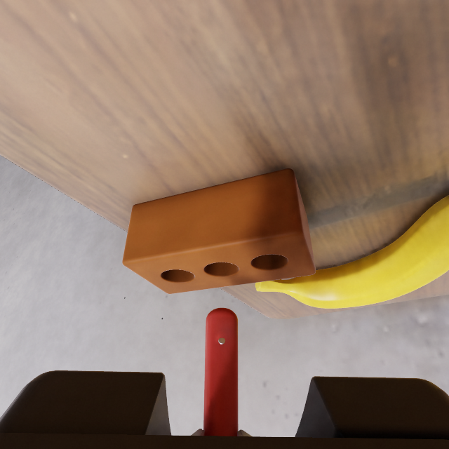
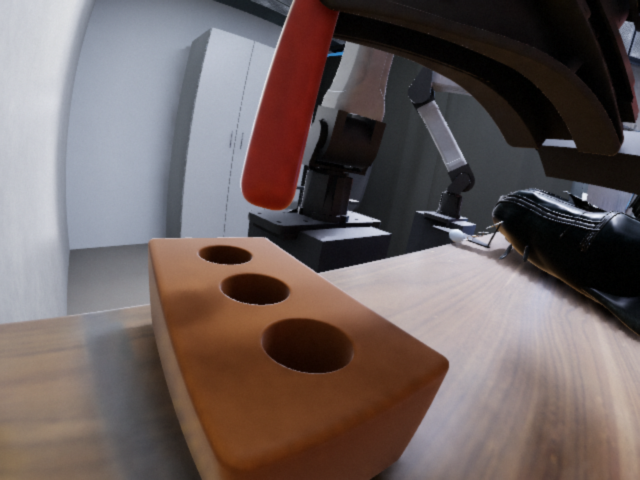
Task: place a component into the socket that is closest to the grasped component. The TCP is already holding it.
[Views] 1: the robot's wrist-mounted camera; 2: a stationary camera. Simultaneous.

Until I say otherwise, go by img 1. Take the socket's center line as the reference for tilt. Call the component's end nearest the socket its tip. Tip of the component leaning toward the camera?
No
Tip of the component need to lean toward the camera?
Yes
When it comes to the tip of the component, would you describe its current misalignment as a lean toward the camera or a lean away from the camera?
Away
